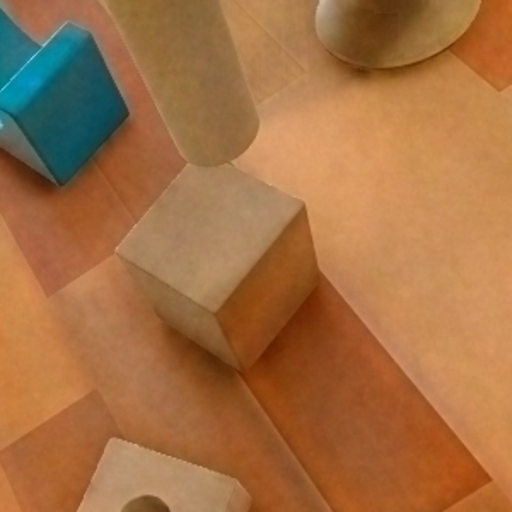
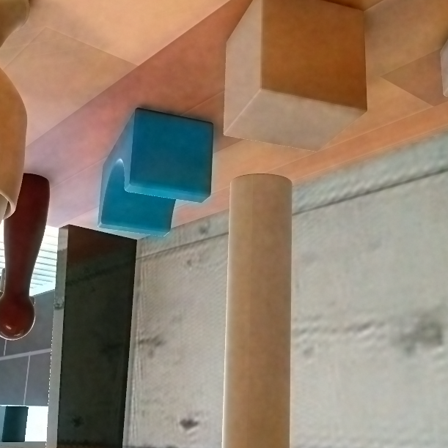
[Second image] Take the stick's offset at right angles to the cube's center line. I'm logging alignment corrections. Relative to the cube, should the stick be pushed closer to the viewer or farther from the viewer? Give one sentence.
It should be pushed farther from the viewer.
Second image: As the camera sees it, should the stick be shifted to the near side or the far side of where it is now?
the far side
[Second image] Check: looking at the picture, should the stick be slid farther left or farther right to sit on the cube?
Farther right
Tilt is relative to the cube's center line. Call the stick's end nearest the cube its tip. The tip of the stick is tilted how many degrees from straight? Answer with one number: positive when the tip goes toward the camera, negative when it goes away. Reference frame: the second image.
+4.5°
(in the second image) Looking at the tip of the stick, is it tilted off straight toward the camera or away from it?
Toward
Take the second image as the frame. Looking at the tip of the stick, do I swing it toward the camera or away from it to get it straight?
Away
